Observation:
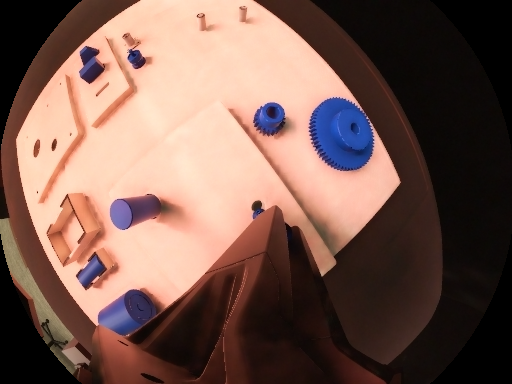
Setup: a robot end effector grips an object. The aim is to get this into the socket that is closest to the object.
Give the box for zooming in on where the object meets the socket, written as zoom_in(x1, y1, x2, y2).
zoom_in(200, 160, 300, 260)
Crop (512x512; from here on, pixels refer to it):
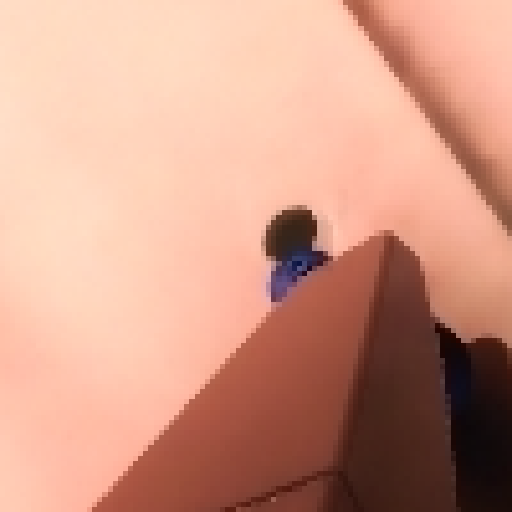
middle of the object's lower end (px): (303, 281)
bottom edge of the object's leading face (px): (301, 316)
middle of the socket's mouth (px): (300, 242)
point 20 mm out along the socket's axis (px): (326, 265)
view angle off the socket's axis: 10.4 degrees
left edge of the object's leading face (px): (267, 284)

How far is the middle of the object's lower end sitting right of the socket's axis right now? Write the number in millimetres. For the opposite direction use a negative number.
-2
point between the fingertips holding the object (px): (395, 312)
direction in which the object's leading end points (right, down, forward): [-0.29, -0.21, 0.93]

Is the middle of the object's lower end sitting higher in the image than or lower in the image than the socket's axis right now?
lower
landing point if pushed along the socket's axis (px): (287, 262)
